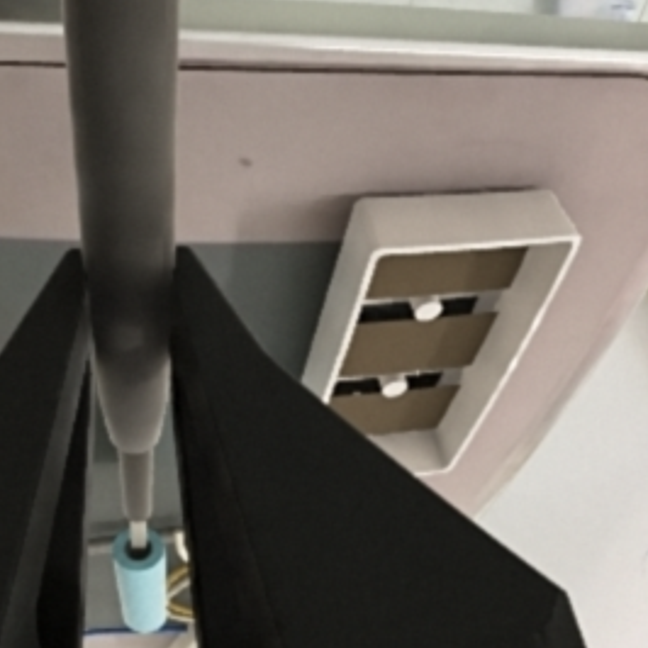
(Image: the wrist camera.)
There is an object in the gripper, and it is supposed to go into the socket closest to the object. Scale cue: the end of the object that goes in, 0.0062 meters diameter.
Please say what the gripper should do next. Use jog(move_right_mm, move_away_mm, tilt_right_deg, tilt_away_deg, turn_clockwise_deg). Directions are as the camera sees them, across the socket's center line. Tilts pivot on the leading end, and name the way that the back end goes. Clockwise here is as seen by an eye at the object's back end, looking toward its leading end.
jog(-0.2, 0.6, -1, 6, 0)
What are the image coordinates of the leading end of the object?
(139, 546)
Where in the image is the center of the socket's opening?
(138, 548)
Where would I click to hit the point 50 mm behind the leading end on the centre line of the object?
(136, 477)
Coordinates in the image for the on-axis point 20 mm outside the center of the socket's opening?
(135, 518)
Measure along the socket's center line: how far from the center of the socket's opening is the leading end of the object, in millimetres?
3 mm
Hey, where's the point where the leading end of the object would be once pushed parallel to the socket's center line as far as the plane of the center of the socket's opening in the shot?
(139, 550)
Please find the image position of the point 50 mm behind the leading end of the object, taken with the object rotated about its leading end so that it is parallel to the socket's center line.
(130, 455)
